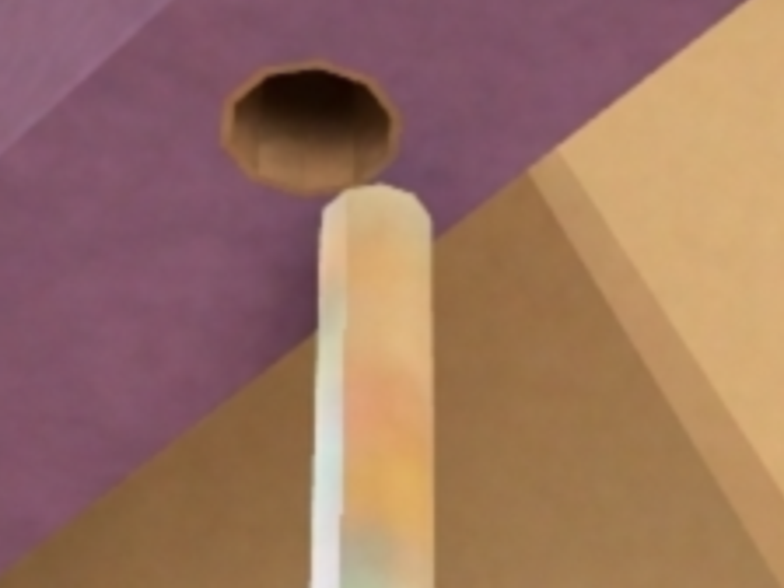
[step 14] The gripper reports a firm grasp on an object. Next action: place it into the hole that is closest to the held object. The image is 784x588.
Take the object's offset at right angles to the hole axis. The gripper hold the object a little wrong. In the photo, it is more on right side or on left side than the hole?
Right side
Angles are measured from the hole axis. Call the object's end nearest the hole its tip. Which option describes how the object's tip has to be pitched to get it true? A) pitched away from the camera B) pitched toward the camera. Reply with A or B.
B
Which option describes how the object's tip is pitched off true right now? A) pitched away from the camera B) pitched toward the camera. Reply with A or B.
A
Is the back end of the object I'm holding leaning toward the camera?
Yes.
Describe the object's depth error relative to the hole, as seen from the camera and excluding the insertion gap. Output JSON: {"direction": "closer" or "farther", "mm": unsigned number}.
{"direction": "farther", "mm": 4.3}
